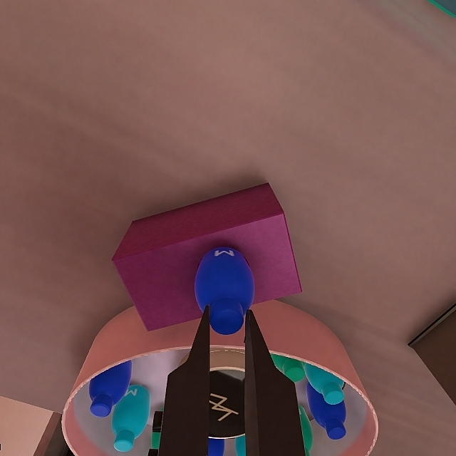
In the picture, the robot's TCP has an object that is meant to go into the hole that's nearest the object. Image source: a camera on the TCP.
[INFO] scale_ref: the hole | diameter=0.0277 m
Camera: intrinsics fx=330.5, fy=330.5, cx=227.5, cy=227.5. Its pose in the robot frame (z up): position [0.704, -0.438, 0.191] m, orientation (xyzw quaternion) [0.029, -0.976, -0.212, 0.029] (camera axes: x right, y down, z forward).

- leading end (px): (223, 266)
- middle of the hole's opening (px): (223, 273)
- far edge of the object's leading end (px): (224, 286)
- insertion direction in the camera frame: [-0.04, -0.42, 0.91]
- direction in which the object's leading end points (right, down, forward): [-0.05, -0.42, 0.90]
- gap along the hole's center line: 1.2 mm
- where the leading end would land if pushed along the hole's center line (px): (223, 265)
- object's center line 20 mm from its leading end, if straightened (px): (224, 290)

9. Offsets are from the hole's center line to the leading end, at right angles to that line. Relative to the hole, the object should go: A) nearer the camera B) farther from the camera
B

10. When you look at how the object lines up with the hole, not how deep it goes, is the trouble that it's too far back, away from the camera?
No

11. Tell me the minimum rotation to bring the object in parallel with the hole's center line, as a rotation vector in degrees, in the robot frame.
[0, 0, 0]

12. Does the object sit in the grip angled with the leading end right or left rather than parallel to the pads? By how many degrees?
0.2 degrees left

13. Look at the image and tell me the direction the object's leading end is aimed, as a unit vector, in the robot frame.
[0.00, -0.01, -1.00]

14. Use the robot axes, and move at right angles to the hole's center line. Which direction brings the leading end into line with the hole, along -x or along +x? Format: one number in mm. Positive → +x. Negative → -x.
-0.5
